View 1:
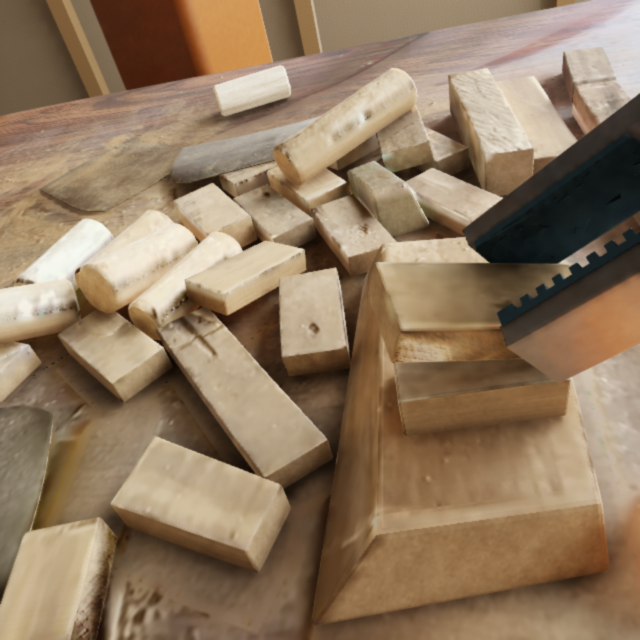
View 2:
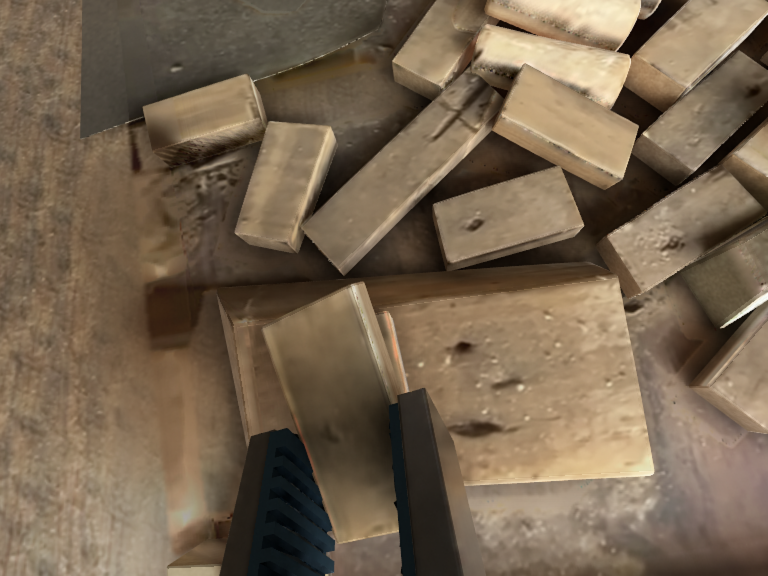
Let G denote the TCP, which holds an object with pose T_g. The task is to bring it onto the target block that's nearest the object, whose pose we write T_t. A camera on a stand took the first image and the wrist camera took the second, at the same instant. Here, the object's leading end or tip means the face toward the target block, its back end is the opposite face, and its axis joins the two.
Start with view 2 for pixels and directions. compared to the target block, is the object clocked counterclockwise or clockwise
counterclockwise

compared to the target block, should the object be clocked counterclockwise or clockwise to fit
clockwise

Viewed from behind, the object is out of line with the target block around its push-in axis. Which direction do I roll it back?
Clockwise

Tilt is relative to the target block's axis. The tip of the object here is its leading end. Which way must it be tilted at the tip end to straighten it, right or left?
left

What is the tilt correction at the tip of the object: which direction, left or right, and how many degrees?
Left, 3.9°

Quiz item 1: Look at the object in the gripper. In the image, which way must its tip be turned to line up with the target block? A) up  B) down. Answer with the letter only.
B
